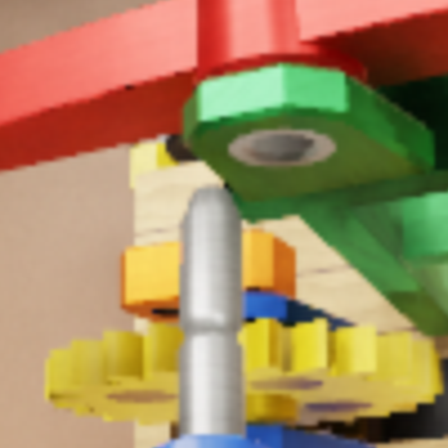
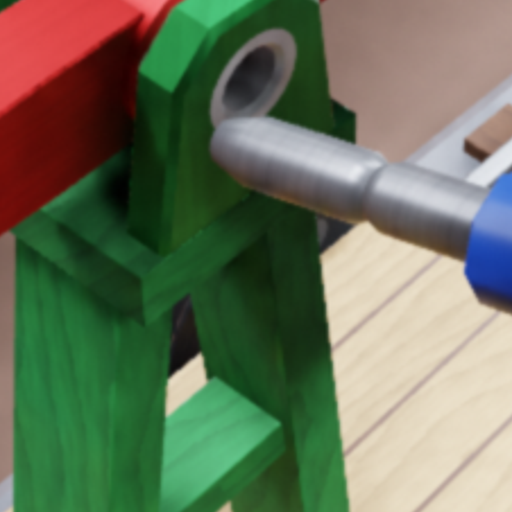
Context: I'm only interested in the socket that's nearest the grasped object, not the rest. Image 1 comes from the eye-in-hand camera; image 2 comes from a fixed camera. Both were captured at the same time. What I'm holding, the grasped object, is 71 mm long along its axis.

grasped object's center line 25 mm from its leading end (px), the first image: [211, 398]
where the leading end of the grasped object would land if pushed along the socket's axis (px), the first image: [211, 157]
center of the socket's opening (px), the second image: [252, 81]
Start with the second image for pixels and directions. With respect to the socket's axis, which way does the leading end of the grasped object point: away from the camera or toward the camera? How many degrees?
away, 7°
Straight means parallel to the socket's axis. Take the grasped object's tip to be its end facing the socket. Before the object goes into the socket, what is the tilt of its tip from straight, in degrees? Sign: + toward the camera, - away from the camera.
-7°
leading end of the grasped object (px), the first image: [211, 195]
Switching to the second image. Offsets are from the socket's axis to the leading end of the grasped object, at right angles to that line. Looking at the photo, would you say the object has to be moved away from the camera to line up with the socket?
Yes
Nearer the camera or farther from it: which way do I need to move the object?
Farther from it.
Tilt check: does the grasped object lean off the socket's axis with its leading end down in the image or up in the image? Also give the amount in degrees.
down, 12°
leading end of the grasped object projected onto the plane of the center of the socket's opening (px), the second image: [190, 118]
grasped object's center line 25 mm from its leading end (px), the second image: [443, 214]
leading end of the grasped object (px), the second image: [225, 141]
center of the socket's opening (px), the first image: [281, 147]
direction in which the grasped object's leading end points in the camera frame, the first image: [-0.01, -0.89, 0.46]
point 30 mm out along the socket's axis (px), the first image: [289, 412]
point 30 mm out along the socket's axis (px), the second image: [489, 232]
